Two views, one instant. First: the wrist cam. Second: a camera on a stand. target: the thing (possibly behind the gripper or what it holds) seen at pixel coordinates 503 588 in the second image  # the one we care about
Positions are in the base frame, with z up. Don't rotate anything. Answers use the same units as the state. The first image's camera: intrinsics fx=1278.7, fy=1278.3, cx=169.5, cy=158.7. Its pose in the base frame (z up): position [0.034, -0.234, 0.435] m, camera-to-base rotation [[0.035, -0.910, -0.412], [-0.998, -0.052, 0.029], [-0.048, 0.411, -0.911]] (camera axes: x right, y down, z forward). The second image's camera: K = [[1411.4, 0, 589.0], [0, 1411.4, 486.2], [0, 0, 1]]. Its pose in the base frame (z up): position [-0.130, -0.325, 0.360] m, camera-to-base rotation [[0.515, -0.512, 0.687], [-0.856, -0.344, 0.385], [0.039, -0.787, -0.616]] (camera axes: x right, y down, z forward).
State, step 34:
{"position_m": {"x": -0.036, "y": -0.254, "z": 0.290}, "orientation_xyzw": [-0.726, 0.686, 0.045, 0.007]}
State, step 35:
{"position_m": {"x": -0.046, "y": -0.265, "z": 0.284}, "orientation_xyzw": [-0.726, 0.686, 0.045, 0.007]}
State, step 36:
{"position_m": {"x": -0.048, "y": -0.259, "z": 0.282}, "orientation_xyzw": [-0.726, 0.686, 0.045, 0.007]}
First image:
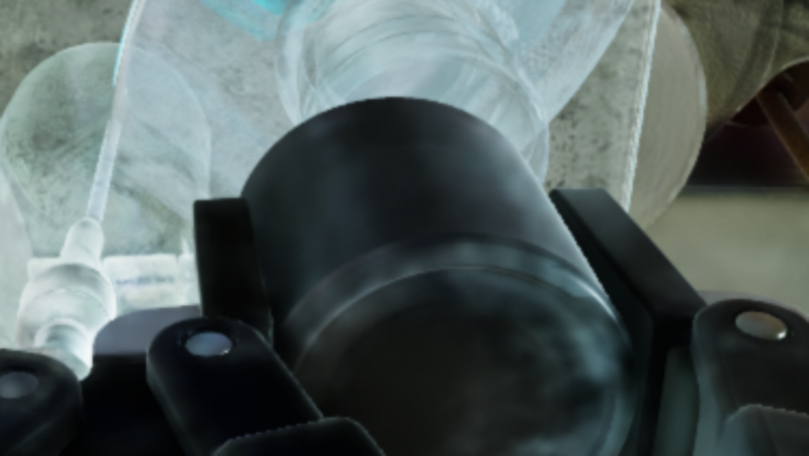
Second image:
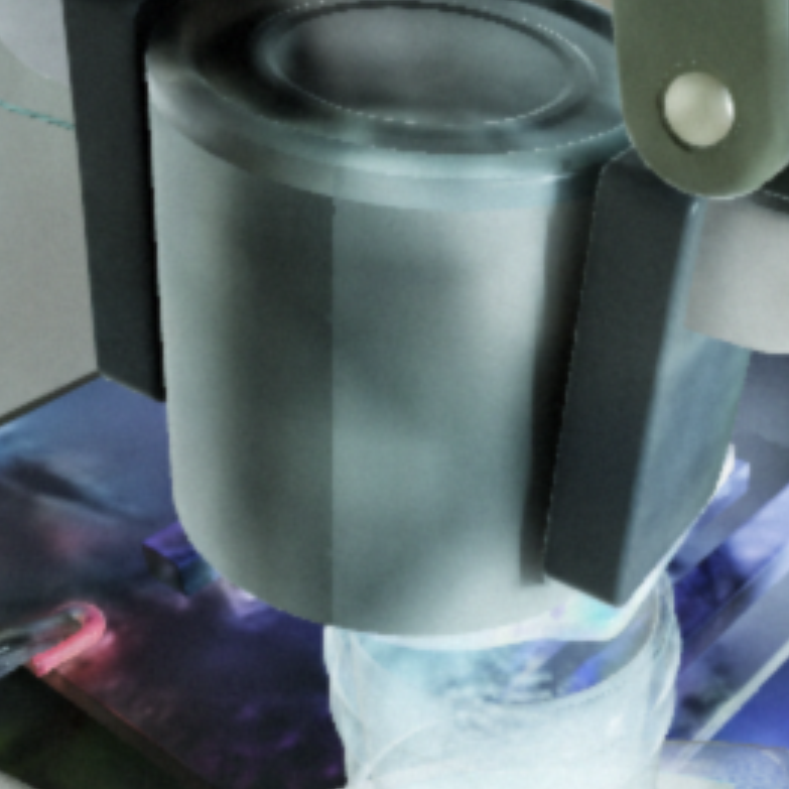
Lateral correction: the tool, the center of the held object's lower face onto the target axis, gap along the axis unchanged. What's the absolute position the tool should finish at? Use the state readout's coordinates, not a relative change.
{"x": -0.043, "y": -0.266, "z": 0.282}

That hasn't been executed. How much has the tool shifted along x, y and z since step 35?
{"x": -0.002, "y": 0.006, "z": -0.002}
